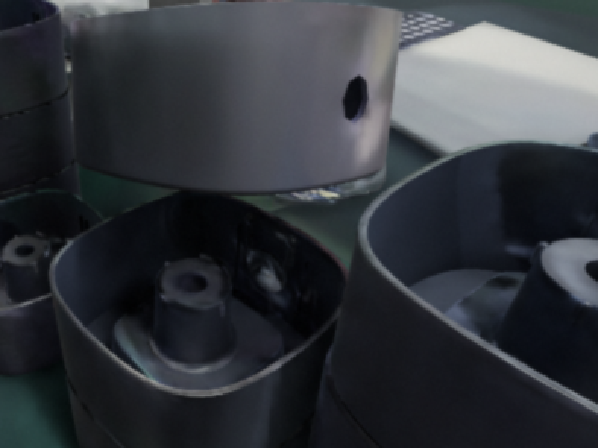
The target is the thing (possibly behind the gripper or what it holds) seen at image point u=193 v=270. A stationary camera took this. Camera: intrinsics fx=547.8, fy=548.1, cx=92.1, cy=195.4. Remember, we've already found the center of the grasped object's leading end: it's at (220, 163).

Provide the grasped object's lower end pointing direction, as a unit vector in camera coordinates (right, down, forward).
[0.01, 0.97, 0.23]
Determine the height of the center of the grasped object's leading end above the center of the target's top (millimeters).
28.3 mm
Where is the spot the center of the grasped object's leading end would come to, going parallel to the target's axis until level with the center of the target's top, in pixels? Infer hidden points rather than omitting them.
(217, 236)
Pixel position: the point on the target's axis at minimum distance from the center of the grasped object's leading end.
(195, 195)
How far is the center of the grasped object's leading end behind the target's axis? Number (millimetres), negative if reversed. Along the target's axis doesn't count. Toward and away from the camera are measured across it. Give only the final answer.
17.8
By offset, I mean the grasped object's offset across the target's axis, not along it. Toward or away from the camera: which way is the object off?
Away from the camera
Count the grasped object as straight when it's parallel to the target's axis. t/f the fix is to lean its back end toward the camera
true
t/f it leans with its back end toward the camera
false
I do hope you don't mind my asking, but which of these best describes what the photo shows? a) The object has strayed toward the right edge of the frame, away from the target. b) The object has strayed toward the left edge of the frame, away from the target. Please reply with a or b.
a
